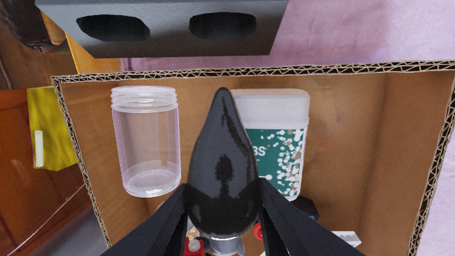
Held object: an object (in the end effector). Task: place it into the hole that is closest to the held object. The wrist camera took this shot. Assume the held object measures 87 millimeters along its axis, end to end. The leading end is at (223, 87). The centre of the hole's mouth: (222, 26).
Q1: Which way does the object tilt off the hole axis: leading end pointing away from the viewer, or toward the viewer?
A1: Toward
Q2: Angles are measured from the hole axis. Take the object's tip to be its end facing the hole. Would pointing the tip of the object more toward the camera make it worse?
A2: Yes
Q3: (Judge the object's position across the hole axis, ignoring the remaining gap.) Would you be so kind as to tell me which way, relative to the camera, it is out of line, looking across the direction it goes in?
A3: Away from the camera
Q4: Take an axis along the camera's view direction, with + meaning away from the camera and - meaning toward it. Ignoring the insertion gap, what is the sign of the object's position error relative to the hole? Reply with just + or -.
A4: +
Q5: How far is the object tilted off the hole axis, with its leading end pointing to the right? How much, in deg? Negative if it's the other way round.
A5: +1
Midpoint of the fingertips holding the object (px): (223, 188)
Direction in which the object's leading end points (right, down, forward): [0.00, -1.00, 0.09]
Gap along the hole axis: 37.2 mm
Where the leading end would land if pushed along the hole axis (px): (222, 31)
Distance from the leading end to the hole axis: 3.6 mm
